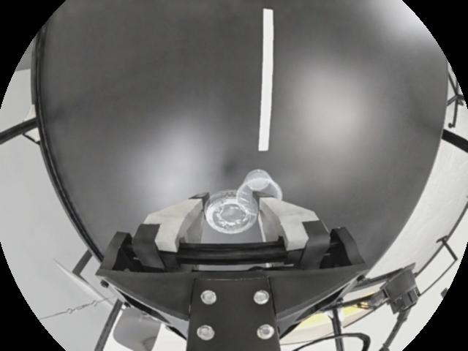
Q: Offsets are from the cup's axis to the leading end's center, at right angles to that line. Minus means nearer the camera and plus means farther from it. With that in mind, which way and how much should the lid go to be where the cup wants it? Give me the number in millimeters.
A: -4.3 mm
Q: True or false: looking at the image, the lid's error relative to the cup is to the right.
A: False
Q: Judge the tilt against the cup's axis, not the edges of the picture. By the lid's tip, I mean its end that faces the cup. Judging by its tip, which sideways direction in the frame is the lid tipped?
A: Left
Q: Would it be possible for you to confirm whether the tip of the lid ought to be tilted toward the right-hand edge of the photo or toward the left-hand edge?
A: It ought to be tilted toward the right-hand edge.
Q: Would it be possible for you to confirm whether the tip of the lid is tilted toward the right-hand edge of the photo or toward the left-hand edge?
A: It is tilted toward the left-hand edge.
